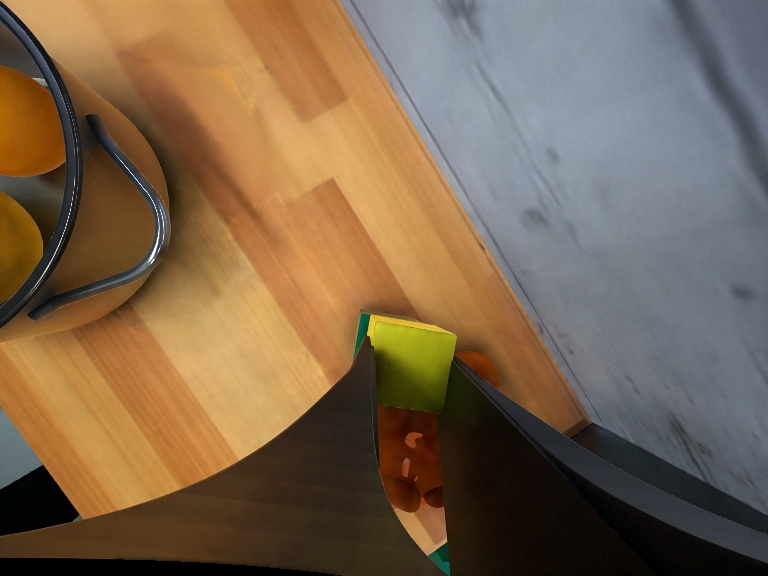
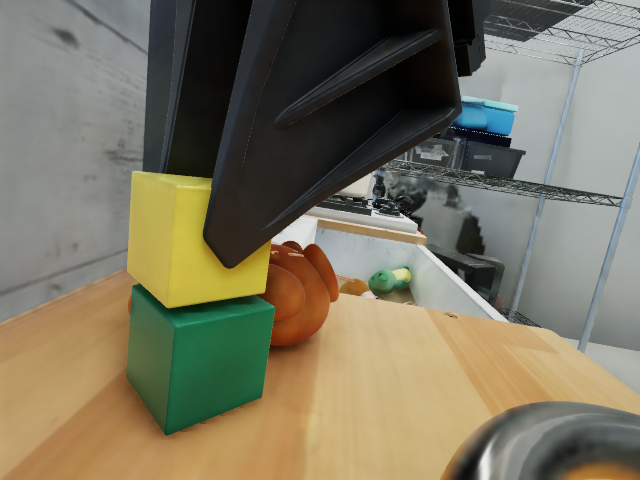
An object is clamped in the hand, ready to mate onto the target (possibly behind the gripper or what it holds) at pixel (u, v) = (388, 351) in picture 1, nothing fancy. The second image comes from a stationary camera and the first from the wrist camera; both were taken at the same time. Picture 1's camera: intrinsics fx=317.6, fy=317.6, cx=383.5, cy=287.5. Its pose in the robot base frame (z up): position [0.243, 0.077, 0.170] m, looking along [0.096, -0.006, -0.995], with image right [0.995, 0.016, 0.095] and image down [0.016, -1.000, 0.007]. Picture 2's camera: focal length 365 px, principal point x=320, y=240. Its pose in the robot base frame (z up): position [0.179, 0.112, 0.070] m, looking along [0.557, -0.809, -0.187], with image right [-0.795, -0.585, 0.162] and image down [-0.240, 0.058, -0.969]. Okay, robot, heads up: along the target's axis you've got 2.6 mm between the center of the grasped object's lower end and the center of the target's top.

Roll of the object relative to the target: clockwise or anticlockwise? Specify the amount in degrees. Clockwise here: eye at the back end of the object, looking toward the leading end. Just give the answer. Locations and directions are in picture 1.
1° clockwise

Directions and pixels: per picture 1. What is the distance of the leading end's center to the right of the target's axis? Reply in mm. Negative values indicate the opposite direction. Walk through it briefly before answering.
Leading end at x=397, y=351, target at x=388, y=351
Gap along the axis ≈ 2.6 mm
Pushed straight on, it lands at x=397, y=350
Its miss has a component of 8.9 px to the right
Scale that way ≈ 2.23 px/mm
Offset = 8.9 / 2.23 = 4.0 mm
Final answer: 4.0

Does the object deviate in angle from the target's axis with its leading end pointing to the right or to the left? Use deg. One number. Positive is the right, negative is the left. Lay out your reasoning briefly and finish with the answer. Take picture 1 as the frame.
Leading end at x=397, y=351
20 mm back along its center line: x=405, y=362
If it were straight, that would be at x=405, y=362
The difference has a component of 0.4 px to the right
At about 2.64 px/mm, that's 0.4 / 2.64 = 0.2 mm
Its back end leans asin(0.2 / 20) = 1° that way, so its leading end points to the left
Final answer: -1

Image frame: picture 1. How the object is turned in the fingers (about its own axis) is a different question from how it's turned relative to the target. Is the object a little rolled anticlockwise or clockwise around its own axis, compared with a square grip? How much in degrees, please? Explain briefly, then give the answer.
Across its leading end, its midline runs from x=392, y=383 to x=403, y=319
Square in the fingers, that would run from x=391, y=383 to x=404, y=320
So it's rolled about 1° anticlockwise
Final answer: 1° anticlockwise

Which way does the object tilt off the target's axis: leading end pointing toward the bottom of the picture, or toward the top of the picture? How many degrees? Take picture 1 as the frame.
1° down

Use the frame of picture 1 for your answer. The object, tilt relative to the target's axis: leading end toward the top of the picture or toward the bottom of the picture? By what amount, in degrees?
1° down
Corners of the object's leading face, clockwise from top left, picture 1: x=370, y=314, x=435, y=325, x=424, y=388, x=358, y=378
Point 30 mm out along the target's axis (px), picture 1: x=397, y=369
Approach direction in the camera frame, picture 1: [-0.10, -0.01, 1.00]
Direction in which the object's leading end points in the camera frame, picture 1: [-0.10, 0.00, 0.99]
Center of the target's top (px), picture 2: x=204, y=295
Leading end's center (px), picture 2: x=195, y=282
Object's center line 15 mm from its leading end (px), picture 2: x=200, y=232
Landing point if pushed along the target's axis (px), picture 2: x=195, y=291

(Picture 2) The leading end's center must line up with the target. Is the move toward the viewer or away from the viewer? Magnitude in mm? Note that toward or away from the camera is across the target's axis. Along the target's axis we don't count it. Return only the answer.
2.9 mm toward

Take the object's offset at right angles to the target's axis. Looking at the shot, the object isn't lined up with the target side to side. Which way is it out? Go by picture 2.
Left

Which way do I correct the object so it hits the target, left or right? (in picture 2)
right
